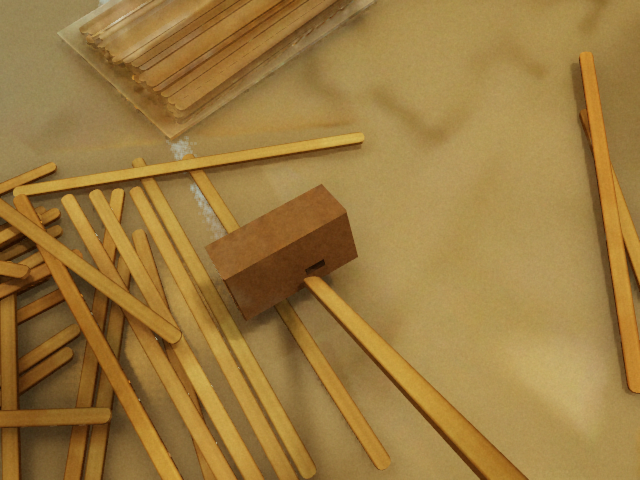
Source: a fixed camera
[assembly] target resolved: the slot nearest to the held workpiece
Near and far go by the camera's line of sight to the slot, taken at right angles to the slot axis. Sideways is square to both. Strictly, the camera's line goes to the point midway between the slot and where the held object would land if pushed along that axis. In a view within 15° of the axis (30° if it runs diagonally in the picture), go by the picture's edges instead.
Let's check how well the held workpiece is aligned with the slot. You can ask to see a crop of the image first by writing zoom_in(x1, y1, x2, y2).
zoom_in(240, 230, 360, 350)
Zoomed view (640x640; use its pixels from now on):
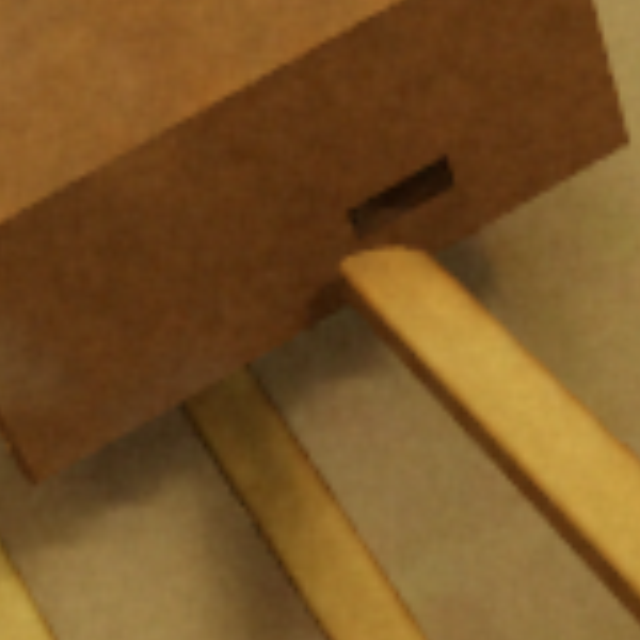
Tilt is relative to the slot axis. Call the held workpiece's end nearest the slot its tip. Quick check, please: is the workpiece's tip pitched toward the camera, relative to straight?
No
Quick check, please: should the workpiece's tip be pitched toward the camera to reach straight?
Yes
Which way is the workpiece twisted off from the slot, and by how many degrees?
Clockwise, 20°
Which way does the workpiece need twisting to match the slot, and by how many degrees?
Counterclockwise, 20°
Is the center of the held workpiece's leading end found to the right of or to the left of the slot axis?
Left
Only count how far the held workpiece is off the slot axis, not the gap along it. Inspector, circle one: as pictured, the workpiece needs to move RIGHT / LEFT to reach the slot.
Right
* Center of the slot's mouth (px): (401, 198)
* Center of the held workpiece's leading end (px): (373, 261)
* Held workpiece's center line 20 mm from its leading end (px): (501, 394)
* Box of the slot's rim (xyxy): [346, 155, 456, 241]
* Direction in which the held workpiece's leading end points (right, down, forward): [-0.32, -0.25, 0.92]
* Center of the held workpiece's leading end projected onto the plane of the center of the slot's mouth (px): (350, 230)
